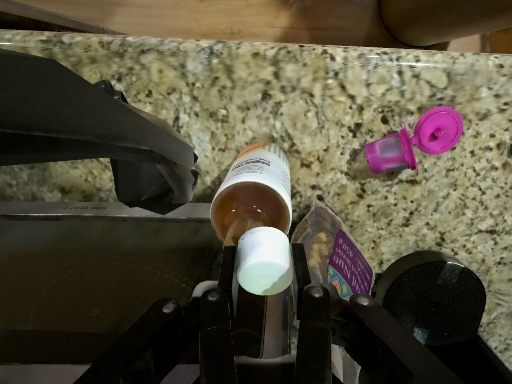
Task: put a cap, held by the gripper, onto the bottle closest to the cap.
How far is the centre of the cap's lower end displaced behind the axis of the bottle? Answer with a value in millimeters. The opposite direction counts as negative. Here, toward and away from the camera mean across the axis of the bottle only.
-11.1
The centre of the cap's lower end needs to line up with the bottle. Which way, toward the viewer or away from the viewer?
Away
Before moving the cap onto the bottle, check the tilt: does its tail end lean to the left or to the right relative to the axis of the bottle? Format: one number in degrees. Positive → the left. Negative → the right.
-6
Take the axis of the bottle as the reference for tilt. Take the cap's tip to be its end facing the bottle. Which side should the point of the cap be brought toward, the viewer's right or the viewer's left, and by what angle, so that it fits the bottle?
The viewer's right, 6°
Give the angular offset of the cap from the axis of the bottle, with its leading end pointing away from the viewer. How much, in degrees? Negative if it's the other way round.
-17
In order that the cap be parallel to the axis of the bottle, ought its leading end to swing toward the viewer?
No
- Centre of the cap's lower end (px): (263, 245)
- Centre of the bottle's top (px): (242, 251)
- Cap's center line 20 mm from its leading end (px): (263, 272)
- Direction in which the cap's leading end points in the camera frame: [0.01, -0.60, 0.80]
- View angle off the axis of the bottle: 30 deg
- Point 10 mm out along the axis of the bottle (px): (240, 259)
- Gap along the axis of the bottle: 9.0 mm
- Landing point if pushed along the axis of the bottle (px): (264, 238)
